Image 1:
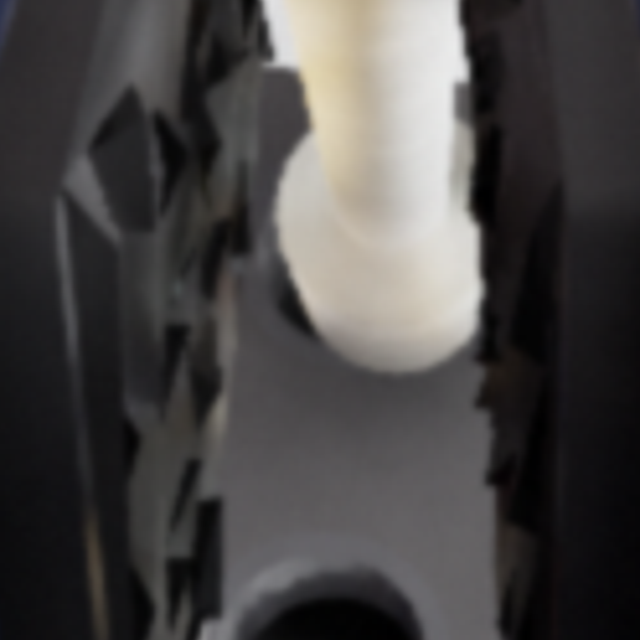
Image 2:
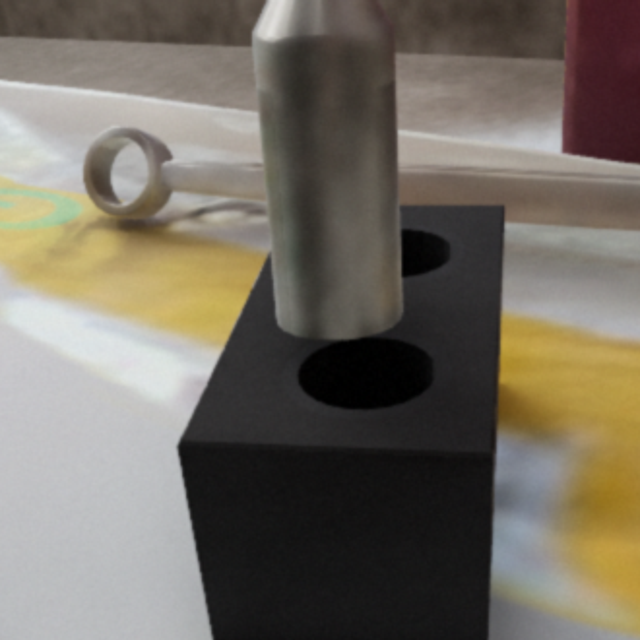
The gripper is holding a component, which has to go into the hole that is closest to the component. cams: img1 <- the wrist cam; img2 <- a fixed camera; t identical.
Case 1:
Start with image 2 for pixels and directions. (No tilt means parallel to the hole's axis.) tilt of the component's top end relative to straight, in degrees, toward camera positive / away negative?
-7.5°

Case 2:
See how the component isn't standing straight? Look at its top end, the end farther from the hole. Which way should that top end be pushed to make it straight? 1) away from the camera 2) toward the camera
2

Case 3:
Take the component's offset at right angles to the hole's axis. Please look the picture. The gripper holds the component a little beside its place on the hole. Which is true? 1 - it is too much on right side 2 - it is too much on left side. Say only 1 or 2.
2

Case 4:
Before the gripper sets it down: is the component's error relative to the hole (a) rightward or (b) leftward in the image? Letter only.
b

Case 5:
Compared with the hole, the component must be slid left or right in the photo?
Right

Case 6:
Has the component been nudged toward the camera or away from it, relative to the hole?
Away from it

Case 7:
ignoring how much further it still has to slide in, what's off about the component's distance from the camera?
it's too far
